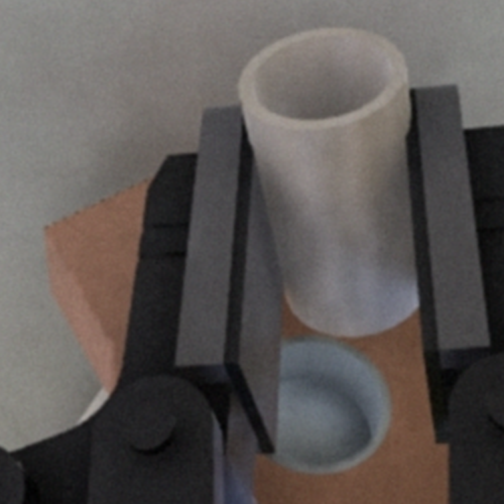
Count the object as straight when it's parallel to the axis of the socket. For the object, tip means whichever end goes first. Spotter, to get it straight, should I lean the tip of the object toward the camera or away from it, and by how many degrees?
Away from the camera, 4°
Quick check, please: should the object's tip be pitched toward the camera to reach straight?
No
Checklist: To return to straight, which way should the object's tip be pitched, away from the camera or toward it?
The tip should be pitched 4° away from the camera.
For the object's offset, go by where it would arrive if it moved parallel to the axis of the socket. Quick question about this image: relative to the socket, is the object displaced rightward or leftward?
It's displaced rightward.
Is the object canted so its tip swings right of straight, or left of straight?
Right
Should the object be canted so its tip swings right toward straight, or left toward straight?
Left
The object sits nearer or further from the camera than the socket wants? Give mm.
Further, 4.0 mm.
